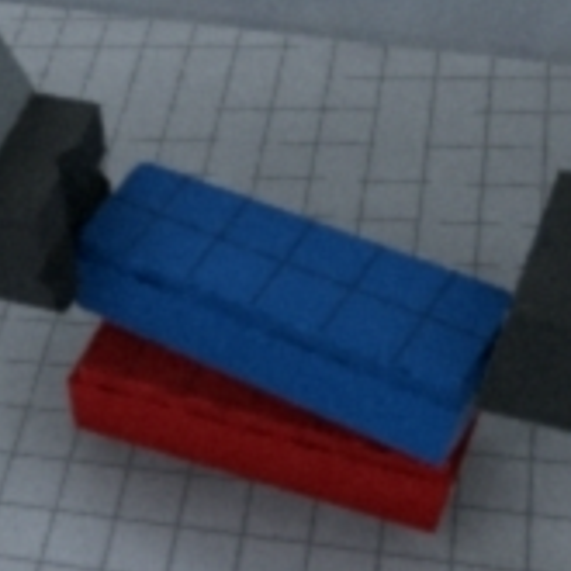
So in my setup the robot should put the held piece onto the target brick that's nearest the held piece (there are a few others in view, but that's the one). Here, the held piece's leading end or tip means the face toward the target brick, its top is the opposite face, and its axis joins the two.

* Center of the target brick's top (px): (268, 371)
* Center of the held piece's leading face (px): (278, 331)
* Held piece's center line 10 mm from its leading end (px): (282, 272)
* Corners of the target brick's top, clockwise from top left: (117, 288), (485, 376), (448, 470), (71, 367)
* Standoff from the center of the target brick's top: 0.39 cm
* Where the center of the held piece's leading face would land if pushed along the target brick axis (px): (276, 354)

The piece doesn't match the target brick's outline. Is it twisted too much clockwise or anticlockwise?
clockwise

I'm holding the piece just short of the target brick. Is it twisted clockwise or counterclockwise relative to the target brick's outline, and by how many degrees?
Clockwise, 10 degrees.

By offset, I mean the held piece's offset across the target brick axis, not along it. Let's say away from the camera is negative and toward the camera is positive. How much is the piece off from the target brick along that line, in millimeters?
-2.8 mm

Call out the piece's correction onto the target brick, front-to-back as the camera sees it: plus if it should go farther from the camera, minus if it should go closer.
-2.8 mm

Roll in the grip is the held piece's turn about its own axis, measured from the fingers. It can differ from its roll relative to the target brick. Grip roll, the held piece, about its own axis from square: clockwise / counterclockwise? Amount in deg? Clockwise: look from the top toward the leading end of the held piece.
12° clockwise

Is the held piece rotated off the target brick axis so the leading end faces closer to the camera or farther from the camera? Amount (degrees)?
4° farther

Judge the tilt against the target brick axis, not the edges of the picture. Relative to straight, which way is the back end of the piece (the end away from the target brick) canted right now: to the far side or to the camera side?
Camera side
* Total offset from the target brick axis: 0.28 cm
